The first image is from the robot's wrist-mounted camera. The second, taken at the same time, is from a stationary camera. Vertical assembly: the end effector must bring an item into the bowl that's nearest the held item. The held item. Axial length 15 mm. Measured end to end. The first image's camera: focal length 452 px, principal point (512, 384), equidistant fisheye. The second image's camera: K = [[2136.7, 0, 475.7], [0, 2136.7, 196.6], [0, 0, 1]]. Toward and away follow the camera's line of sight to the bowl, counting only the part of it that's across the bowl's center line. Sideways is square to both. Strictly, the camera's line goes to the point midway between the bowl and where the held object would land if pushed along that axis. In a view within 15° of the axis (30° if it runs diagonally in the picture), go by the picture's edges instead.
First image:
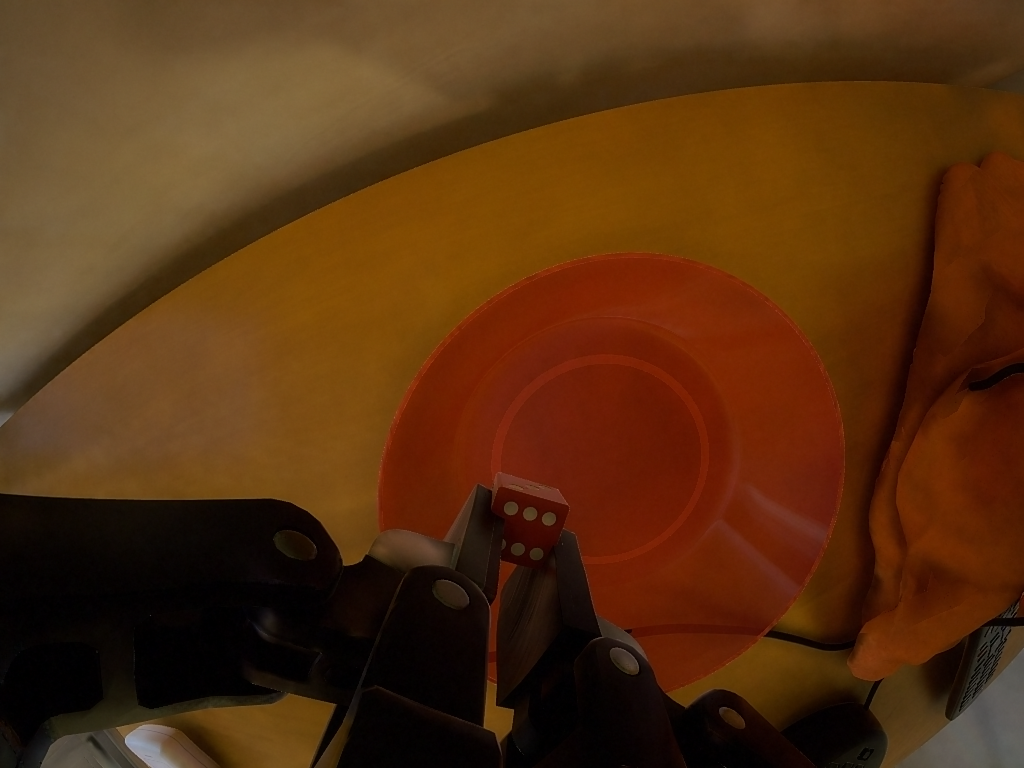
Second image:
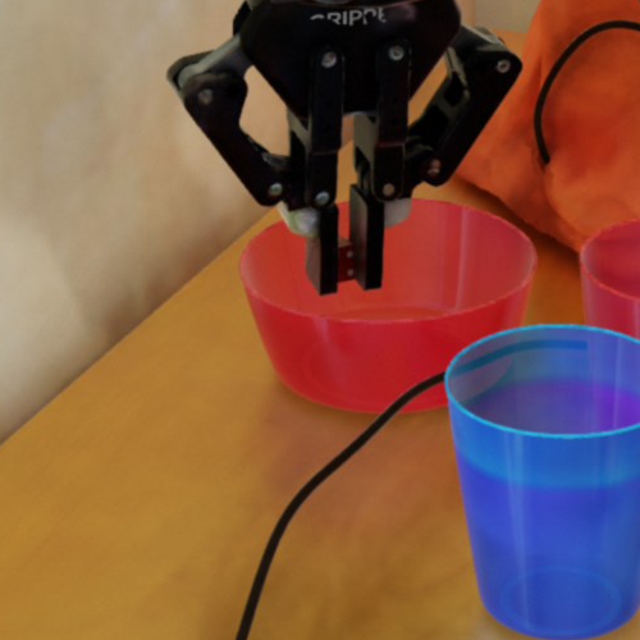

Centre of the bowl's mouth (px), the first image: (639, 516)
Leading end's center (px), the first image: (518, 510)
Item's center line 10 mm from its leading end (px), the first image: (522, 524)
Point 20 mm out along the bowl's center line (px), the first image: (666, 554)
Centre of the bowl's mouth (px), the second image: (387, 259)
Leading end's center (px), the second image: (334, 277)
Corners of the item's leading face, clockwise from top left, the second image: (309, 276), (341, 268), (359, 279), (326, 286)
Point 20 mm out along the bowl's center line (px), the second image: (387, 213)
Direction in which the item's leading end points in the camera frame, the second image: [0.02, 0.95, 0.31]
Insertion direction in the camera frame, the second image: [0.00, 0.92, 0.39]
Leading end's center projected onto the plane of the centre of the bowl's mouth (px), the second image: (334, 280)
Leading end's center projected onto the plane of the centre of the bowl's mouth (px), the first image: (518, 508)

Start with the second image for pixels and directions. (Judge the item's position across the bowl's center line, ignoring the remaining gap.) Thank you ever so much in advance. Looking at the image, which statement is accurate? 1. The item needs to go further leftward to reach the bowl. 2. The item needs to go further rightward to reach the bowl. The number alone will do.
2

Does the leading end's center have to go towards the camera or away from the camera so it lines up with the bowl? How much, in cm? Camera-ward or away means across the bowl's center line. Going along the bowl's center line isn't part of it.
Away, 1.85 cm

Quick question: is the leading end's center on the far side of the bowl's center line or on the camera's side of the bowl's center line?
Camera's side

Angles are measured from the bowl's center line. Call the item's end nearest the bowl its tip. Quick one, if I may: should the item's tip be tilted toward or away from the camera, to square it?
Away

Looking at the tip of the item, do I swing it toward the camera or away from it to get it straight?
Away

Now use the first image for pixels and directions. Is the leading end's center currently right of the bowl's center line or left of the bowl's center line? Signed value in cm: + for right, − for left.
-2.49

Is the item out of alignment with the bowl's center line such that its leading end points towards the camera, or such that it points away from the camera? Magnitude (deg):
Away, 3 degrees
